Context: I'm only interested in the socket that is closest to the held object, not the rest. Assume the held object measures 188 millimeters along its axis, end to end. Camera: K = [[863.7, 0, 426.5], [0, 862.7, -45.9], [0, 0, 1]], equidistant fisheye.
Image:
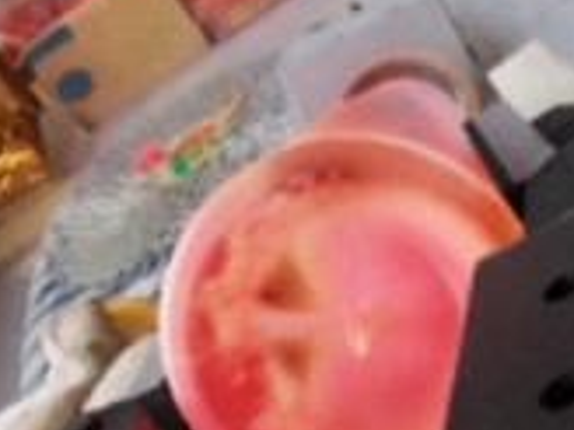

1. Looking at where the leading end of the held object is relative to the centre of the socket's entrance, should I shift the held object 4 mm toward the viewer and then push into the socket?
Not yet. Tilt the held object's rear end 2.2 degrees to the right and 11.6 degrees away from the viewer, pivoting on its leading end. Then make that move, and slide it straight in.

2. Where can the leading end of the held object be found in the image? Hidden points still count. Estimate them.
(405, 139)

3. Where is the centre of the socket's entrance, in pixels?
(402, 118)

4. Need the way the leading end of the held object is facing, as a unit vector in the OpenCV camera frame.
[0.00, 0.12, 0.99]

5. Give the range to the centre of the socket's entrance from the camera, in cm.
27.2 cm

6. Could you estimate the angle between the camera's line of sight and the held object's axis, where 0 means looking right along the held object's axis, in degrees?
5.3 degrees

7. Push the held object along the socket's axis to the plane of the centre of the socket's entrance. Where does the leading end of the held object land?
(404, 130)

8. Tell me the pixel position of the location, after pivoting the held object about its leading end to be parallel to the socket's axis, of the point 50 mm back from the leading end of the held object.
(415, 194)
